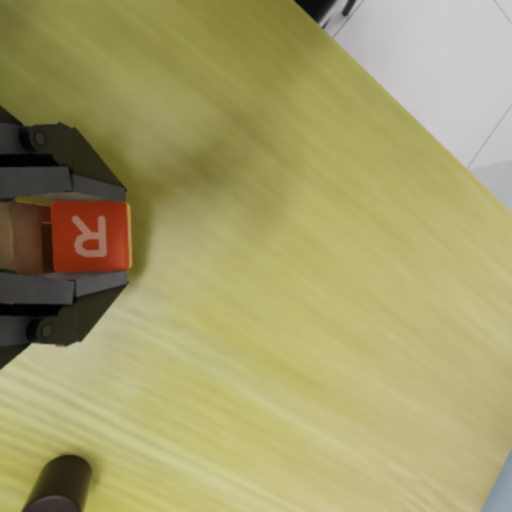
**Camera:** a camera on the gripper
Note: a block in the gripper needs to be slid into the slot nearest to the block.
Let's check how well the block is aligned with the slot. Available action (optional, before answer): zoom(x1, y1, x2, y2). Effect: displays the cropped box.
zoom(0, 160, 200, 360)
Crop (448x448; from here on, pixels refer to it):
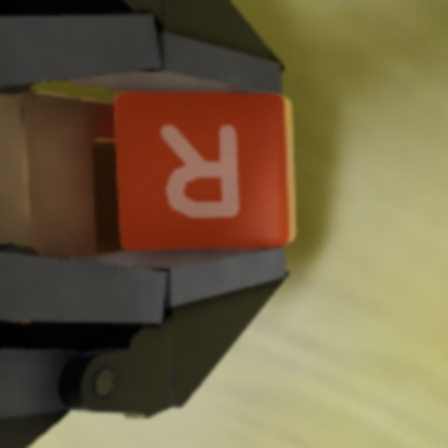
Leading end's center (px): [126, 172]
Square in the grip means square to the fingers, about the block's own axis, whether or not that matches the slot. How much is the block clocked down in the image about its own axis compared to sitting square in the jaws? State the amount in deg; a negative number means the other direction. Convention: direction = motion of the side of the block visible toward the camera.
0.4
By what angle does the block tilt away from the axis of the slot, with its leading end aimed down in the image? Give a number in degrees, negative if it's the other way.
0.6
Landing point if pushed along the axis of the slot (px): [111, 172]
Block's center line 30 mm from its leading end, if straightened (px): [277, 170]
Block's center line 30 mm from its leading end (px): [285, 170]
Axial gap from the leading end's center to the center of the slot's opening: 0.29 cm
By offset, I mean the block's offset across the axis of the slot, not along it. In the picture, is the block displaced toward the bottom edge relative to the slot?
No
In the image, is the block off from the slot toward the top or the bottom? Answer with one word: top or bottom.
top
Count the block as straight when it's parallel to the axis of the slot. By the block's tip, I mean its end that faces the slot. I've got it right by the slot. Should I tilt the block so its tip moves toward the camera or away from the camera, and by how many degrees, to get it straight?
Tip away from the camera, 11.9°
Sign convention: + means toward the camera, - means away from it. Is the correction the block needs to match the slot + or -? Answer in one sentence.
The correction is -.
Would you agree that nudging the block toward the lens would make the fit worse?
Yes
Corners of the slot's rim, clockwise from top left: [91, 137], [136, 140], [142, 293], [98, 305]
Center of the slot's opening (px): [118, 219]
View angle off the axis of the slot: 60.8 degrees
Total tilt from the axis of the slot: 11.9 degrees
